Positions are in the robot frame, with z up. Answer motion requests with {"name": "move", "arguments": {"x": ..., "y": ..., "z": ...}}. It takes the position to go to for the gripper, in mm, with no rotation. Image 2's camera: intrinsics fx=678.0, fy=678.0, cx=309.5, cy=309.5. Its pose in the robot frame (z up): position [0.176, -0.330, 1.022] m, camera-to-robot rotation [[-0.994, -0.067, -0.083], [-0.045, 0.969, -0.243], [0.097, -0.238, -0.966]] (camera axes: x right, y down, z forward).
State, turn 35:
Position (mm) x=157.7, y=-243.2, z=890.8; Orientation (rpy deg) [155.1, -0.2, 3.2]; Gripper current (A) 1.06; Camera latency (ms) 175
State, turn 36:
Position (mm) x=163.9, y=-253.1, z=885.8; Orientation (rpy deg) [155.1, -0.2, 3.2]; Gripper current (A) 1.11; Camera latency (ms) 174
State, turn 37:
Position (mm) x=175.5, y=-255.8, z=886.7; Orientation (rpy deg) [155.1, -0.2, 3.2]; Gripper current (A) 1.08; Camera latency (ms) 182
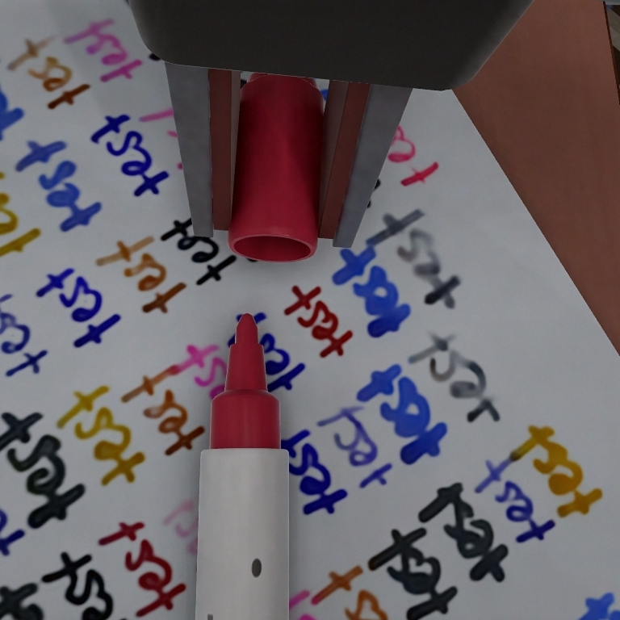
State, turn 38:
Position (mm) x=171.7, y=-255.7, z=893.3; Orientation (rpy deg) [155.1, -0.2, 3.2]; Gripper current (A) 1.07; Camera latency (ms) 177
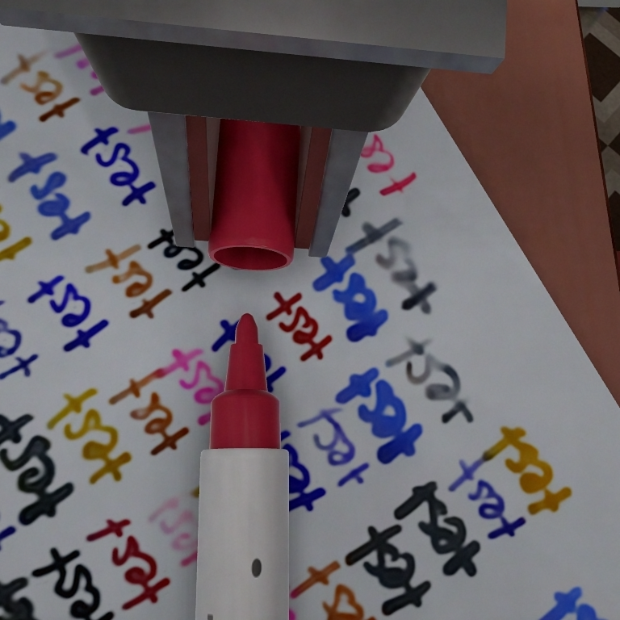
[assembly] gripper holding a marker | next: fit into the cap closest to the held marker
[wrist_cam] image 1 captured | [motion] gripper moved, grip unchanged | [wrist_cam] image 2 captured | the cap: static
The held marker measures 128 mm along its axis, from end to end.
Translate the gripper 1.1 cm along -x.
{"name": "move", "arguments": {"x": 160.7, "y": -255.7, "z": 893.3}}
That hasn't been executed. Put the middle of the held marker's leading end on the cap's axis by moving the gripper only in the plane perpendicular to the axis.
{"name": "move", "arguments": {"x": 171.7, "y": -255.6, "z": 900.9}}
